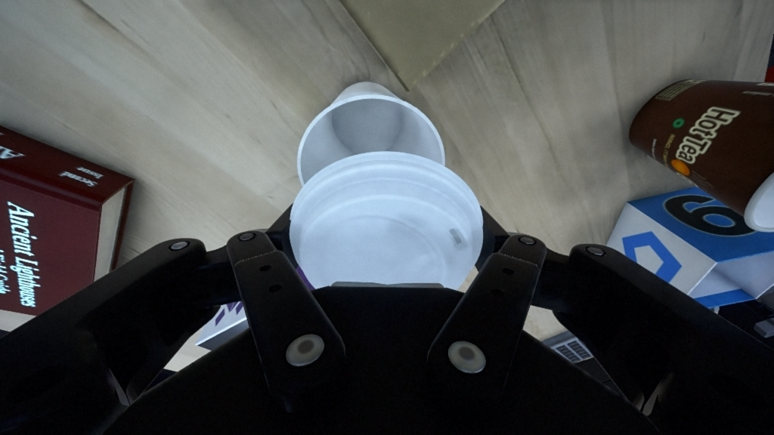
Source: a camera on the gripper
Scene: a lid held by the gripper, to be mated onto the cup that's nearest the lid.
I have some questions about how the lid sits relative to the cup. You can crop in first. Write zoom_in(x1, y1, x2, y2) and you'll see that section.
zoom_in(220, 0, 610, 390)
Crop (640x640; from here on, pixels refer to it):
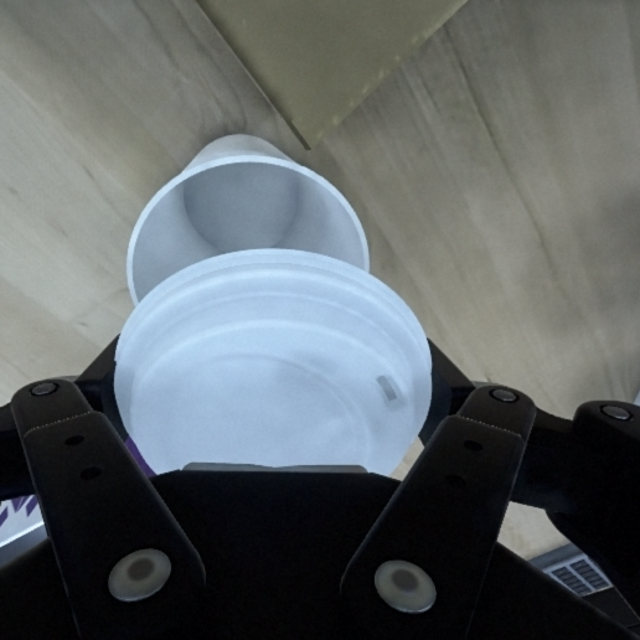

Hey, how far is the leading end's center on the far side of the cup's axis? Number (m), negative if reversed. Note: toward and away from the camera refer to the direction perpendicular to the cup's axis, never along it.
+0.0137

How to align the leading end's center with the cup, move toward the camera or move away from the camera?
Toward

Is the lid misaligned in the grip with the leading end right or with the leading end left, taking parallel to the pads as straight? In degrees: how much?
0°

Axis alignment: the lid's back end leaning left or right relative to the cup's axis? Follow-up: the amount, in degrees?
Left, 6°

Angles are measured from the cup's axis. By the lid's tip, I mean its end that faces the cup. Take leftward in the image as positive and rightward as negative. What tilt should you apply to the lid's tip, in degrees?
6°
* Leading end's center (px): [272, 395]
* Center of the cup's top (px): [251, 284]
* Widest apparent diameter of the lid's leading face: 318 px
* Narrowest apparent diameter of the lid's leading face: 239 px
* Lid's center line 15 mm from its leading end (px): [272, 438]
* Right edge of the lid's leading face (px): [430, 387]
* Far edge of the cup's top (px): [262, 375]
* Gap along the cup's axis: 0.0376 m
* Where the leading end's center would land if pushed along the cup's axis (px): [262, 320]
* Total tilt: 6°
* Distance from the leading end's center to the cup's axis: 0.0139 m
